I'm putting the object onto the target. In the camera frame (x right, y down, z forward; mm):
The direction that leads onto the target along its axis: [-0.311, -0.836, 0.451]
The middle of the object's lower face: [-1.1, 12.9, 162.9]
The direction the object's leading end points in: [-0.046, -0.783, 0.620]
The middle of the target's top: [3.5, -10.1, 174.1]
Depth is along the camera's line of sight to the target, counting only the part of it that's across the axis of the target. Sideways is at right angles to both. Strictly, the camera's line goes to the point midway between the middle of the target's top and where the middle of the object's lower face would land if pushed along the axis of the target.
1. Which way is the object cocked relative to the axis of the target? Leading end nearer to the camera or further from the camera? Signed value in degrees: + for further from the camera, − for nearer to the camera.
13
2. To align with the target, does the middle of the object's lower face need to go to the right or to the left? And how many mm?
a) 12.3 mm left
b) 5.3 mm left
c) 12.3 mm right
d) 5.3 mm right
c
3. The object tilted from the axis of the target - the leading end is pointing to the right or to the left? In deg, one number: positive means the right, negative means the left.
13
